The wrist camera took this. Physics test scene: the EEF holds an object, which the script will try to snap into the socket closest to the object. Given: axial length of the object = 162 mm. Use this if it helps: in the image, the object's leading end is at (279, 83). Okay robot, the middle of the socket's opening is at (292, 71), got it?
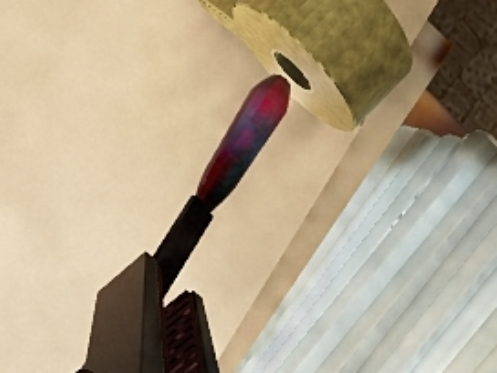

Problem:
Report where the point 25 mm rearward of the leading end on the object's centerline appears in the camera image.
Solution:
(249, 130)

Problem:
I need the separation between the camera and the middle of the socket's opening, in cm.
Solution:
24.7 cm

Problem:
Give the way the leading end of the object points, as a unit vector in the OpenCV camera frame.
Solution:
[0.48, -0.81, 0.34]

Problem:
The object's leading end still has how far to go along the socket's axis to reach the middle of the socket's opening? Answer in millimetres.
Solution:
7 mm

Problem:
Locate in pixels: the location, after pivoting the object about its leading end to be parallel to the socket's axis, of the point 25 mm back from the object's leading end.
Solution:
(234, 129)

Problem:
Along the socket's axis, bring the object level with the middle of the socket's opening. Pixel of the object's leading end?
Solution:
(291, 70)

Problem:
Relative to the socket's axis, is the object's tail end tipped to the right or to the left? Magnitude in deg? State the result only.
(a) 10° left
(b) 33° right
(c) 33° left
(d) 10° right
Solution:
d

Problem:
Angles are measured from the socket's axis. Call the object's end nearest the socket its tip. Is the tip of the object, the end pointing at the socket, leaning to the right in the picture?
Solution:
No

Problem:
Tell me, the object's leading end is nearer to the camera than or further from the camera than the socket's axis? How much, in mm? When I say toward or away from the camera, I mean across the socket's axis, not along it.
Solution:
Can't tell exactly from this view: probably between 7 mm nearer and 5 mm further. A closer look or another angle would help.

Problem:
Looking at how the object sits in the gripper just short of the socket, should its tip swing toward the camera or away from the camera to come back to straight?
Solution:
Its tip should swing 24° toward the camera.

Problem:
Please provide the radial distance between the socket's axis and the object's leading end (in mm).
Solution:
0
